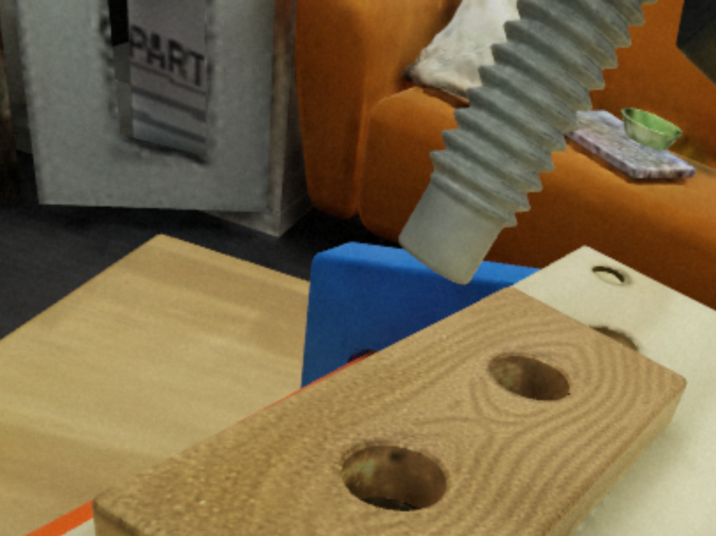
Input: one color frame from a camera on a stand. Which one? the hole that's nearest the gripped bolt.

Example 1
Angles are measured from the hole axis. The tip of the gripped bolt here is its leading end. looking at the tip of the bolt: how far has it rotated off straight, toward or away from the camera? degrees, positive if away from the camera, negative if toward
-16.8°

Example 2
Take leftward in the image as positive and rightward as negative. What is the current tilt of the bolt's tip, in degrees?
19.0°

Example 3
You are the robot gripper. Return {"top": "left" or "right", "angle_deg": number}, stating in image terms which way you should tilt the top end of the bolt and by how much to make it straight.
{"top": "left", "angle_deg": 19.0}
